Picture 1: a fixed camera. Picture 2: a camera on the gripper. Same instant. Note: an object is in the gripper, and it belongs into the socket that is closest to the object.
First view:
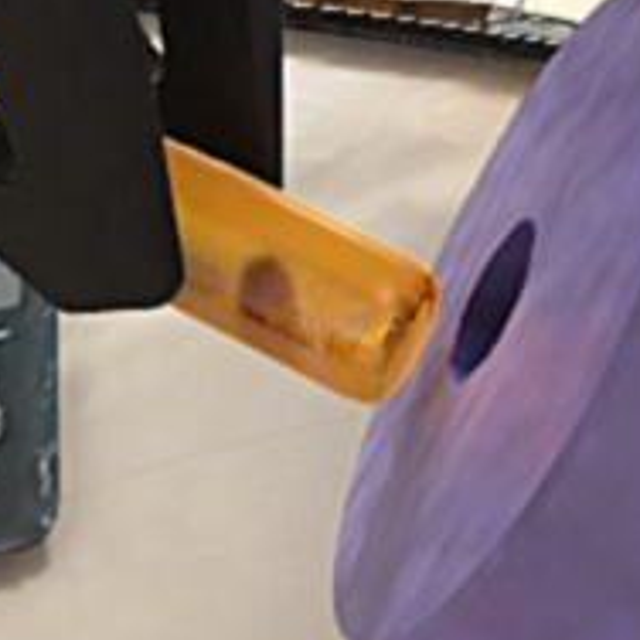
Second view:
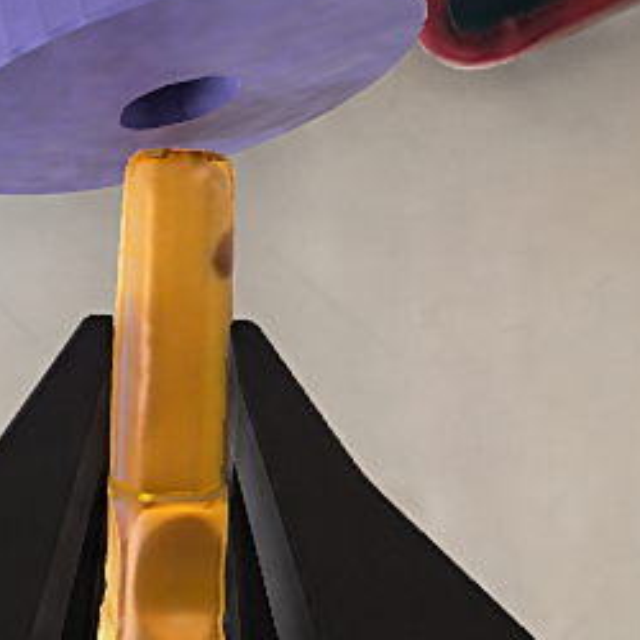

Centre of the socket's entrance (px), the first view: [490, 301]
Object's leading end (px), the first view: [415, 347]
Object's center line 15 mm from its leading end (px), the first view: [260, 267]
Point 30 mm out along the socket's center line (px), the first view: [120, 132]
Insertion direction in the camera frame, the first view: [0.91, 0.41, -0.01]
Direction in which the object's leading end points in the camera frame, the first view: [0.79, 0.47, -0.39]
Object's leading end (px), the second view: [180, 149]
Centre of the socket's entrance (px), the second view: [179, 103]
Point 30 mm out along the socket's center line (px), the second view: [268, 393]
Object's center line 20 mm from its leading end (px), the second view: [173, 331]
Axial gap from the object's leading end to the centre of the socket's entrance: 2.5 mm
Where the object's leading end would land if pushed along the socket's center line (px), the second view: [174, 129]
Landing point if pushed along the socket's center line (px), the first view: [442, 360]
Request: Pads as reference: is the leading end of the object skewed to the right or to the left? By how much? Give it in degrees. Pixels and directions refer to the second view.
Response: 1° right
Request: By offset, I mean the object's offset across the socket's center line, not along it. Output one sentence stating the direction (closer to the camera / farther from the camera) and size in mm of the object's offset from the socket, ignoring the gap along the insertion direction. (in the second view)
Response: The object is 8.4 mm farther from the camera.
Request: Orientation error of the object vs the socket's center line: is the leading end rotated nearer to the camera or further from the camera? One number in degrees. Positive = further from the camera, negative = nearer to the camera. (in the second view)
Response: -14
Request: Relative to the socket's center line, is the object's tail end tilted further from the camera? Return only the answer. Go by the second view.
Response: Yes
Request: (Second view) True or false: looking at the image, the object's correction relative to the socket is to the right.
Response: True
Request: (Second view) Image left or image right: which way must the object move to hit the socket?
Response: Image right
